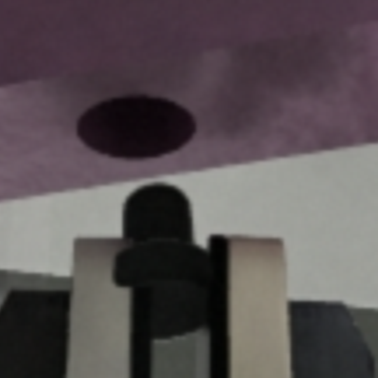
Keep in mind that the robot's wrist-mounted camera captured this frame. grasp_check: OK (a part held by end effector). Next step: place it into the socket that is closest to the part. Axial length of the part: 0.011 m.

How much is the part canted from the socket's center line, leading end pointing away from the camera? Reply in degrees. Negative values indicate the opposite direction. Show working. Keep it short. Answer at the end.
If it were straight, the part would be seen about 62° from end-on
It's seen about 51° from end-on
Its rear end leans 62 - 51 = 11° toward the camera, so its leading end points away from the camera
=> 11
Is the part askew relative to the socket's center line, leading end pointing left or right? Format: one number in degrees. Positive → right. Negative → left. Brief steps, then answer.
Leading end at (156, 200)
10 mm back along its center line: (161, 297)
If it were straight, that would be at (162, 308)
The difference has a component of 0.1 px left
At about 12.13 px/mm, that's 0.1 / 12.13 = 0.0 mm
Its rear end leans asin(0.0 / 10) = 0° that way
=> 0
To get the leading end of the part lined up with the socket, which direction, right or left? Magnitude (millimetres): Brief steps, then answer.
Leading end at (156, 200), socket at (135, 128)
Gap along the axis ≈ 7.4 mm
Pushed straight in, it lands at (152, 127)
Its miss has a component of 16.8 px right
Scale that way ≈ 10.96 px/mm
Offset = 16.8 / 10.96 = 1.5 mm
=> left, 1.5 mm
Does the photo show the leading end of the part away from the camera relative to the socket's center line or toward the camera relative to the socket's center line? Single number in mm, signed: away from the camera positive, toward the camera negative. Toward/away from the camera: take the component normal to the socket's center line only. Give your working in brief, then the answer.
Leading end at (156, 200), socket at (135, 128)
Gap along the axis ≈ 7.4 mm
Pushed straight in, it lands at (152, 127)
Its miss has a component of 0.0 px toward the camera
Scale that way ≈ 5.74 px/mm
Offset = 0.0 / 5.74 = 0.0 mm
=> 0.0
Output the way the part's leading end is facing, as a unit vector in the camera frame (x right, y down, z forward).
[-0.01, -0.65, 0.76]
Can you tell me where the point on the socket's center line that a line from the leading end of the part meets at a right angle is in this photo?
(138, 201)
